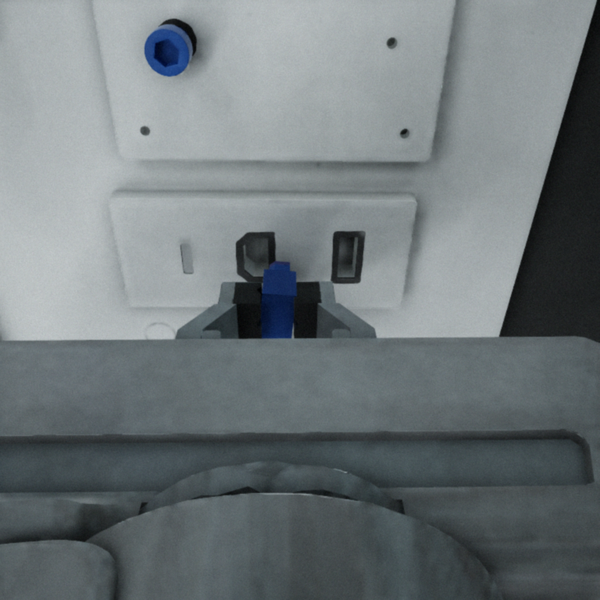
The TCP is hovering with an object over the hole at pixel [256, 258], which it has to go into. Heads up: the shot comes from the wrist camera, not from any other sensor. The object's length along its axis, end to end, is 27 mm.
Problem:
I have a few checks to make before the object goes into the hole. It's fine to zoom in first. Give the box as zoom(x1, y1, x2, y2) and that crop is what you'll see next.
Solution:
zoom(190, 190, 350, 350)
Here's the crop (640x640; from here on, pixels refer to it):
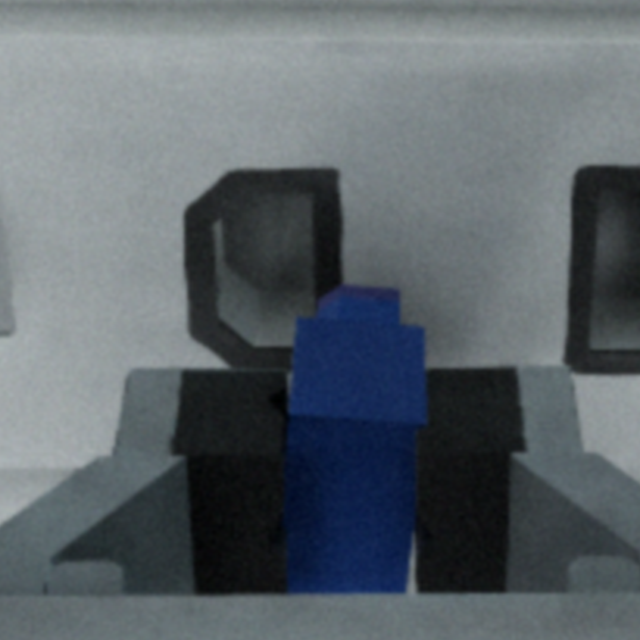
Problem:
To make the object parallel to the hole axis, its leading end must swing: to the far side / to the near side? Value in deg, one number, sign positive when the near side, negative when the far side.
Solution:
1.1
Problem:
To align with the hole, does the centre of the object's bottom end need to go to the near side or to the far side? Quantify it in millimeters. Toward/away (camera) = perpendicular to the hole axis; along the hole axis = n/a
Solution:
5.5 mm to the near side
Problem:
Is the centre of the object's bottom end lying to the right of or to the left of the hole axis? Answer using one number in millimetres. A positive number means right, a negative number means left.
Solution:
9.2
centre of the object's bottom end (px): (352, 358)
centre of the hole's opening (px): (264, 274)
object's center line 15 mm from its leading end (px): (350, 443)
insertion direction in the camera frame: [-0.02, -0.58, 0.81]
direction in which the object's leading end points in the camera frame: [-0.02, -0.56, 0.83]
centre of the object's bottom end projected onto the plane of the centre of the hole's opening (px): (353, 325)
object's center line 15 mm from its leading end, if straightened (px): (351, 445)
